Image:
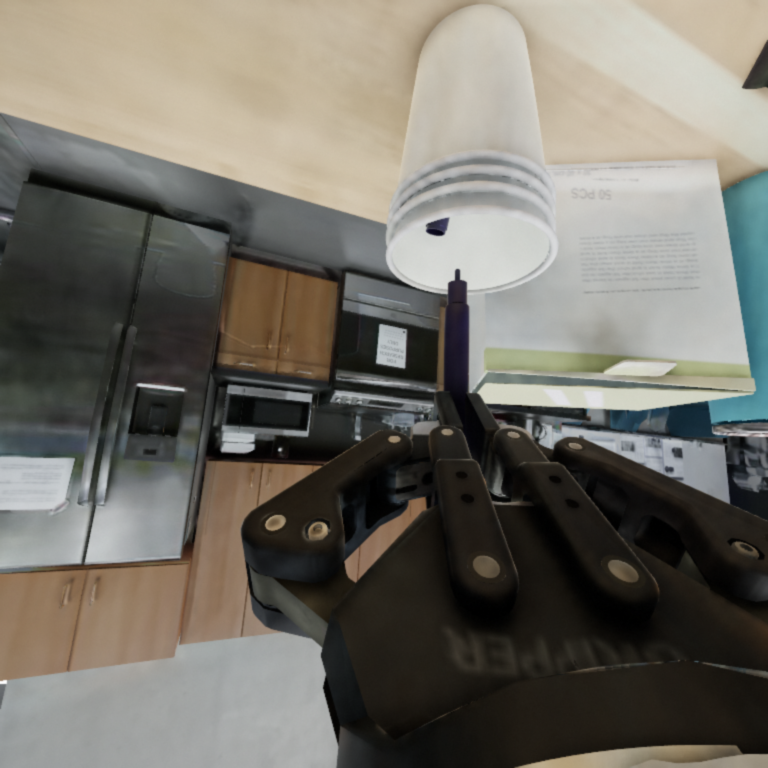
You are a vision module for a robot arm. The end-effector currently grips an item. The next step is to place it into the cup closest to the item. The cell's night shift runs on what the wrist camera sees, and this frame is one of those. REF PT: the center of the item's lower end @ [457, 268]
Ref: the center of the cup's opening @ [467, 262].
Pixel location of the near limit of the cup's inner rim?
[469, 213]
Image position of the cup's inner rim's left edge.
[392, 265]
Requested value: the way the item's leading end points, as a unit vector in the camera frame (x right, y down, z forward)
[0.03, -0.99, 0.10]
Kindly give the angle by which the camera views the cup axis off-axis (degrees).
62 degrees
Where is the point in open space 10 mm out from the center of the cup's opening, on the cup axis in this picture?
[466, 281]
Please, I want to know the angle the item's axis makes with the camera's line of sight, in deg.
66 degrees
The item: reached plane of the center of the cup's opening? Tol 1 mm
No
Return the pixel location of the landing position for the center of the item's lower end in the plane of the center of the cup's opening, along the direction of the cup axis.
[457, 262]
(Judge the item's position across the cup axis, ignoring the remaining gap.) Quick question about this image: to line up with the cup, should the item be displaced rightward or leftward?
It should be displaced rightward.
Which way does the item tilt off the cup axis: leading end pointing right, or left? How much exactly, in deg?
0 degrees
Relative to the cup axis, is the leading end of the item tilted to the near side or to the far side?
Near side
